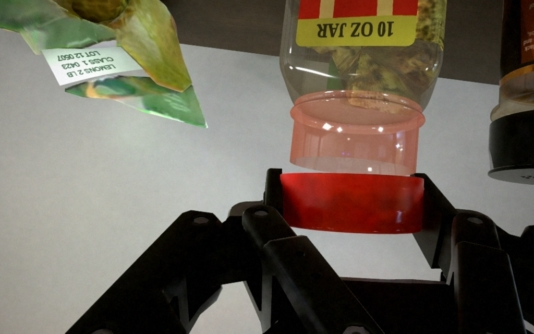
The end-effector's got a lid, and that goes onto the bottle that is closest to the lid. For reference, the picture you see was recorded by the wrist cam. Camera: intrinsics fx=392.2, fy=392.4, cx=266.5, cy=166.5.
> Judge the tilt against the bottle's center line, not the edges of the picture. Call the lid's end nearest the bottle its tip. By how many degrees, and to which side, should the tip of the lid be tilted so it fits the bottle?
4° to the right
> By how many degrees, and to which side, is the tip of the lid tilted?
4° to the left
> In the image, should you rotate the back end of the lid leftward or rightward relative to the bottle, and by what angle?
Leftward, 4°
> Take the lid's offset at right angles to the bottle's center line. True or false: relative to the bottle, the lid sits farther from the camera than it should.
True
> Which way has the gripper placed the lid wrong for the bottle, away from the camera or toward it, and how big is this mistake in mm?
Away from the camera, 2.8 mm.
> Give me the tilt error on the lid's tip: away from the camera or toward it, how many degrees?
Toward the camera, 4°
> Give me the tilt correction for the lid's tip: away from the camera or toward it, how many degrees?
Away from the camera, 4°
